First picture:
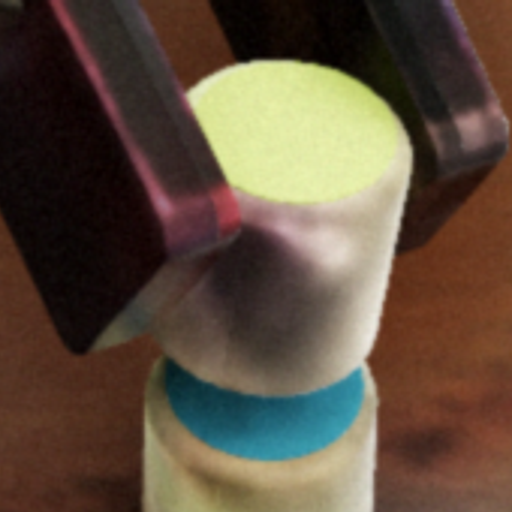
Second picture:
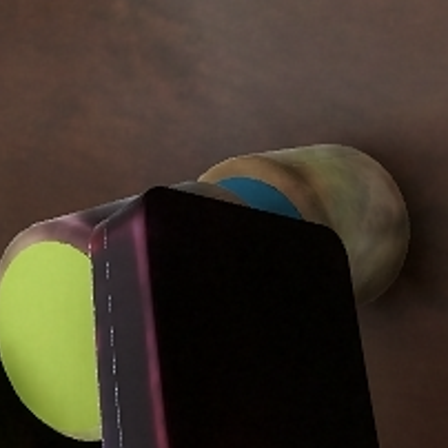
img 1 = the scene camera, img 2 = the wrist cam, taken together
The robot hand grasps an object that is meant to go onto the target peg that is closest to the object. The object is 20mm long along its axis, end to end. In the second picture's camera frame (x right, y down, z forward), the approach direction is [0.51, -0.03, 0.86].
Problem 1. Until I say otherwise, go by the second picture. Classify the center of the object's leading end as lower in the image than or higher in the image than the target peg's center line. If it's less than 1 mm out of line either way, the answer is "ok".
Lower
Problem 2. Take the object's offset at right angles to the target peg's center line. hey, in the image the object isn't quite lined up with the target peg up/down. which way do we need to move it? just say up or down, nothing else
up
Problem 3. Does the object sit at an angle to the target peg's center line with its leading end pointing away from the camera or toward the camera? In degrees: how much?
Toward, 9.1 degrees
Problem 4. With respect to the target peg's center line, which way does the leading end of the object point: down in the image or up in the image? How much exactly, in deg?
Up, 3.4 degrees
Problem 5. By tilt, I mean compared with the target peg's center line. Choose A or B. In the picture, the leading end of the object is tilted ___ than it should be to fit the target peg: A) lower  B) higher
B
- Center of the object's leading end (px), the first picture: [257, 319]
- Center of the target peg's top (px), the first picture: [261, 391]
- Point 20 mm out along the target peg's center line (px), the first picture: [267, 220]
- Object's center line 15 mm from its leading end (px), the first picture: [285, 176]
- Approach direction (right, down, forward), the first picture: [-0.03, 0.61, 0.79]
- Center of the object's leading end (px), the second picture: [213, 276]
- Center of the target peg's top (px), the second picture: [247, 248]
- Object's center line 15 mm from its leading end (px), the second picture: [97, 320]
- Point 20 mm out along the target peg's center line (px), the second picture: [123, 281]
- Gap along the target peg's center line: 6.6 mm
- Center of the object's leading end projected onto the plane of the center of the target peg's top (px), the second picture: [250, 266]
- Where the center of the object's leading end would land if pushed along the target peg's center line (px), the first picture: [255, 375]
